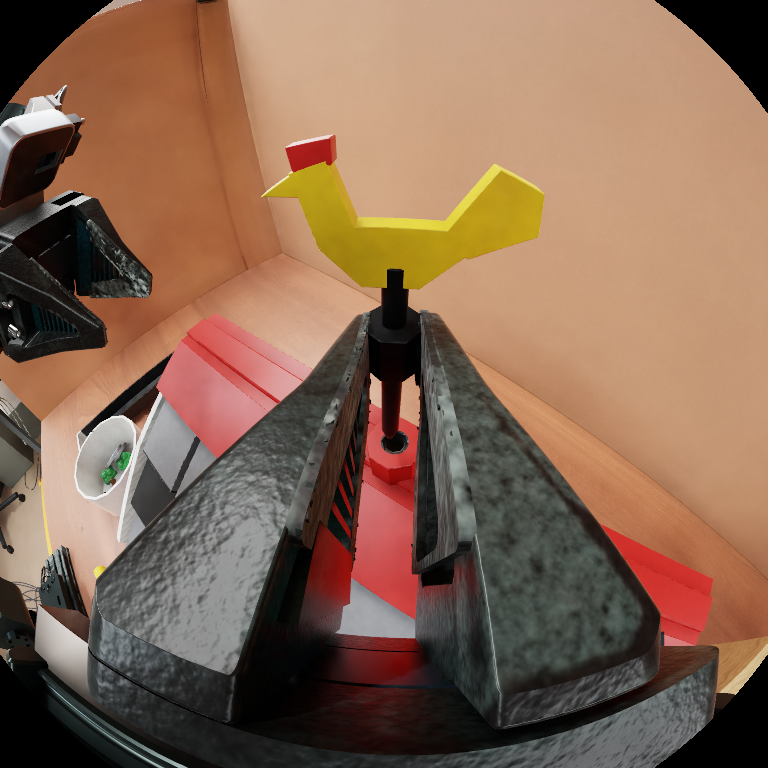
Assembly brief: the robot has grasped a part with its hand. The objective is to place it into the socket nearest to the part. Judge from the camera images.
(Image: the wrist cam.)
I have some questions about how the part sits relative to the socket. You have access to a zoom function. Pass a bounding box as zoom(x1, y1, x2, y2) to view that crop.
zoom(340, 370, 440, 470)
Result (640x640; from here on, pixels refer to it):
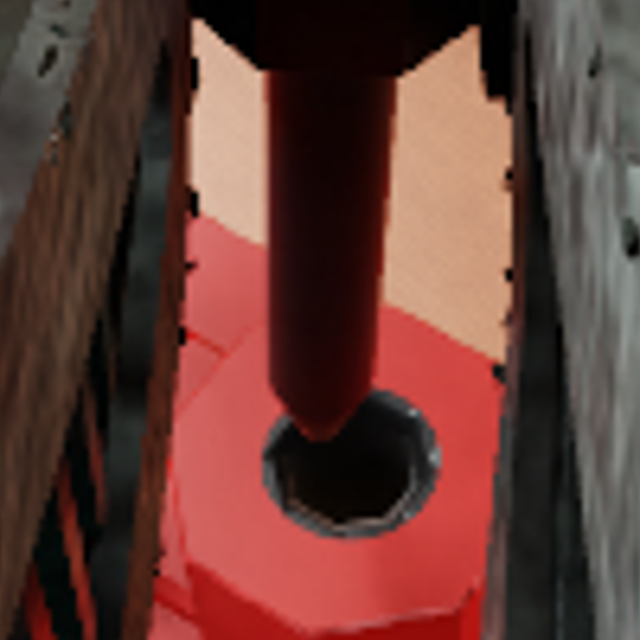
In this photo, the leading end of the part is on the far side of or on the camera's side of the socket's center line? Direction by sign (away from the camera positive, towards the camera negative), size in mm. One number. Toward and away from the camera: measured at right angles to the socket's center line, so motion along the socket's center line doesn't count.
-2
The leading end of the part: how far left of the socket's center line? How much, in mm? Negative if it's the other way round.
2
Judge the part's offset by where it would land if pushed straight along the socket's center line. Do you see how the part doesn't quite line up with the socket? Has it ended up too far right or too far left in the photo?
It's ended up too far left.
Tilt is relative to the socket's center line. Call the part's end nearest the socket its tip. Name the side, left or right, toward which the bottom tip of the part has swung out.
left
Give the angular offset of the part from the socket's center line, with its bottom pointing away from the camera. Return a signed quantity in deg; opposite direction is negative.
0.8
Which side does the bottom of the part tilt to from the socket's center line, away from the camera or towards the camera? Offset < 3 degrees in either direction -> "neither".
neither
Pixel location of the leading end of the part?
(318, 422)
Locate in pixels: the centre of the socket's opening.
(350, 460)
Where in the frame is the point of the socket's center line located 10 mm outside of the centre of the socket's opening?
(344, 376)
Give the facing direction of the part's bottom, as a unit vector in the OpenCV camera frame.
[0.00, 0.62, 0.78]
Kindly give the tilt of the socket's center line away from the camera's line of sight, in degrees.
28.8 degrees
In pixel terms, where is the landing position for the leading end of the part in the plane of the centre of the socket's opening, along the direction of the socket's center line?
(324, 488)
